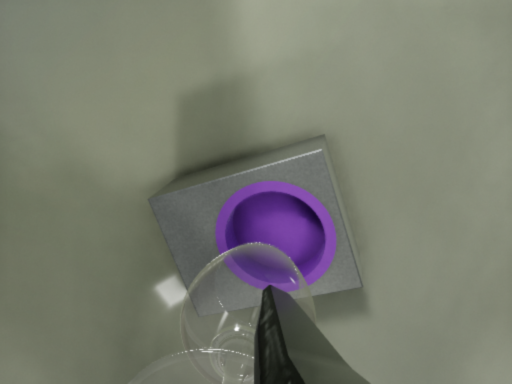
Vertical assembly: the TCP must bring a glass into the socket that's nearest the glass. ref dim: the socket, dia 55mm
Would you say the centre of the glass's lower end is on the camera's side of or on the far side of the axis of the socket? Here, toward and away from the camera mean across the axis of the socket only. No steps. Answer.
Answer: Far side
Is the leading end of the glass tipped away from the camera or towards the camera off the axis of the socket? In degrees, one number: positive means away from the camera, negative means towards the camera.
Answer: 14
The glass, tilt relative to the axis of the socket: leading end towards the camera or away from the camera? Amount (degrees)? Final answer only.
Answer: Away, 14°
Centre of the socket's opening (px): [274, 239]
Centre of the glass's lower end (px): [256, 284]
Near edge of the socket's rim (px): [289, 194]
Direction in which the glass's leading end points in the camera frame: [0.08, -0.11, 0.99]
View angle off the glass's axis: 20°
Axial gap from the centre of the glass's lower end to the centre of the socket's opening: 9 mm
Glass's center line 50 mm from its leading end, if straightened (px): [234, 347]
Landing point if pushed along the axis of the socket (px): [260, 275]
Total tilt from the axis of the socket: 14°
